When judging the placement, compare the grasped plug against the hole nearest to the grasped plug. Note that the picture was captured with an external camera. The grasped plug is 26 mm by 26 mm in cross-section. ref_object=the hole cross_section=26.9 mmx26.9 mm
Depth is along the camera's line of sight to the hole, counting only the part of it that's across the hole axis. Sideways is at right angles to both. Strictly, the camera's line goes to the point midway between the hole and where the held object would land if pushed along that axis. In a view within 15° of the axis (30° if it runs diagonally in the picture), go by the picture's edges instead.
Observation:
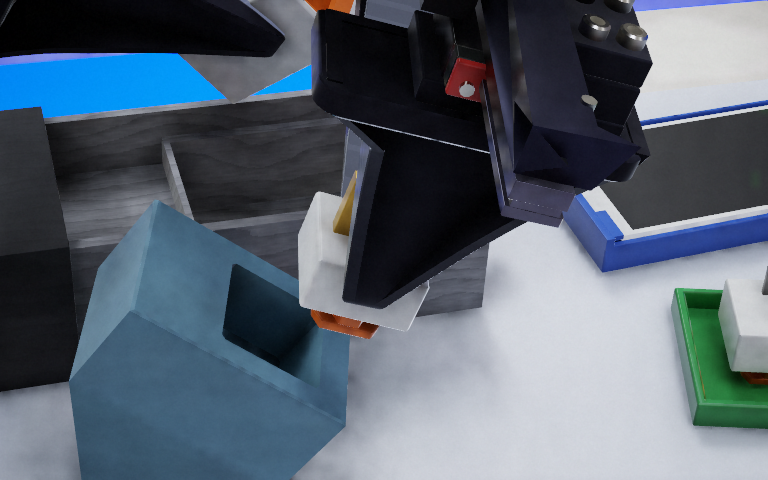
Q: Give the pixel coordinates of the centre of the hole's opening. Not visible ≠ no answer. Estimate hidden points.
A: (275, 324)
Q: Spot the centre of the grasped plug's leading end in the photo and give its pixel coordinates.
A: (341, 304)
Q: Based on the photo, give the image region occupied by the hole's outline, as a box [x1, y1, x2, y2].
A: [221, 261, 324, 389]
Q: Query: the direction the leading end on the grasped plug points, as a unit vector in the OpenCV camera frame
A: [-0.35, 0.75, 0.57]
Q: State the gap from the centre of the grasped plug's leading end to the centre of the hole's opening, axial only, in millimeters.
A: 15 mm
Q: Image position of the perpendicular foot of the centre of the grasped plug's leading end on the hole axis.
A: (312, 285)
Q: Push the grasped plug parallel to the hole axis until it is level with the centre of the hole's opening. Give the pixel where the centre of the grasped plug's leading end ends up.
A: (304, 342)
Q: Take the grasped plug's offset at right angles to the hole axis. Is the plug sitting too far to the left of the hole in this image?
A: No
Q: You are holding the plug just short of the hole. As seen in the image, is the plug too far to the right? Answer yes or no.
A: Yes
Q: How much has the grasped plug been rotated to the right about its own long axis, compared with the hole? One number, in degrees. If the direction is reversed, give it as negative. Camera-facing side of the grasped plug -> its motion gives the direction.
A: 3.8
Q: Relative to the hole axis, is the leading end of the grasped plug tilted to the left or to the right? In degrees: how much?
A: right, 15.5°
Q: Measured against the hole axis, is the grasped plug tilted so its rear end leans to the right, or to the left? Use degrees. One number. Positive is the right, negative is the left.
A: -15.5
